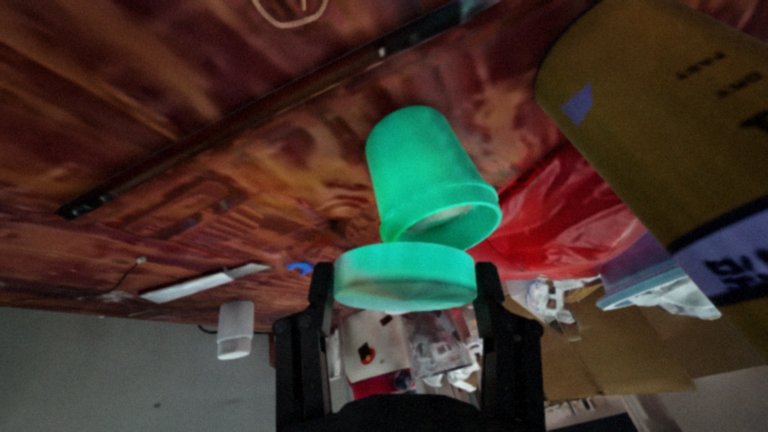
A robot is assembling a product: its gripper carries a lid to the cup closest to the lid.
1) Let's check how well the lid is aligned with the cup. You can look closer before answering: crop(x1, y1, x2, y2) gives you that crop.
crop(250, 72, 610, 432)
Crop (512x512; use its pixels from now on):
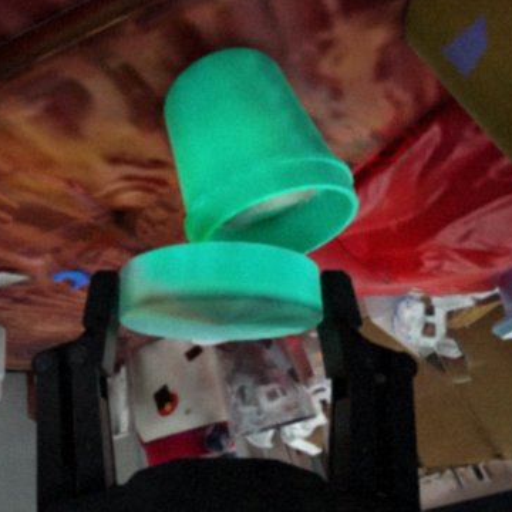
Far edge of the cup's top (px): (281, 263)
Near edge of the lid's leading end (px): (194, 242)
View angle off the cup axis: 66°
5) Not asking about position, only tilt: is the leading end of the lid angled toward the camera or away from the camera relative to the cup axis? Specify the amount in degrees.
Toward, 1°
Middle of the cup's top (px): (277, 235)
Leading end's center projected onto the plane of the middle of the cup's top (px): (210, 251)
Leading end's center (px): (218, 278)
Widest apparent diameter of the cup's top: 169 px
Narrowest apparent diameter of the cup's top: 69 px
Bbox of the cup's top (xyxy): [198, 183, 359, 271]
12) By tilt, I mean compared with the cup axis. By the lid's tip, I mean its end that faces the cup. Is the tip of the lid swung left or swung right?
It's swung right.
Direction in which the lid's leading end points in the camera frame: [0.01, -0.88, 0.47]
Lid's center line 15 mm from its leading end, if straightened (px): (230, 321)
